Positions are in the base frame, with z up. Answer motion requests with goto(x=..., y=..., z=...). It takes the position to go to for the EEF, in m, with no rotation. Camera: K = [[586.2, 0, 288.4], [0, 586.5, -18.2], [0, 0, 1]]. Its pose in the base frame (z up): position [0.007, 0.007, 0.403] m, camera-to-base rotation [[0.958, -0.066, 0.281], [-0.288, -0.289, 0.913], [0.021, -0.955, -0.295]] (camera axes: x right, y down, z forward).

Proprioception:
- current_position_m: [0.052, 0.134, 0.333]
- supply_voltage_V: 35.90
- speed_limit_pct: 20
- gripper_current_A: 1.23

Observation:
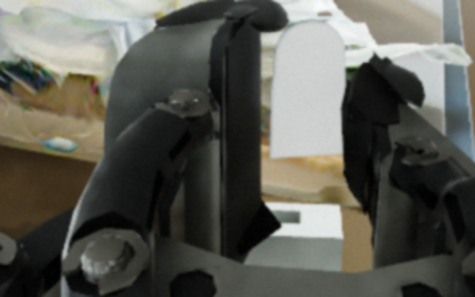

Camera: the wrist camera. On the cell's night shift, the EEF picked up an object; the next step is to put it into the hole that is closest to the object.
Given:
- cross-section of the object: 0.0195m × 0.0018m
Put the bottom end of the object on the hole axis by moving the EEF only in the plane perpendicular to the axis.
goto(x=0.043, y=0.146, z=0.333)
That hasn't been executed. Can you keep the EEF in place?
goto(x=0.052, y=0.134, z=0.333)
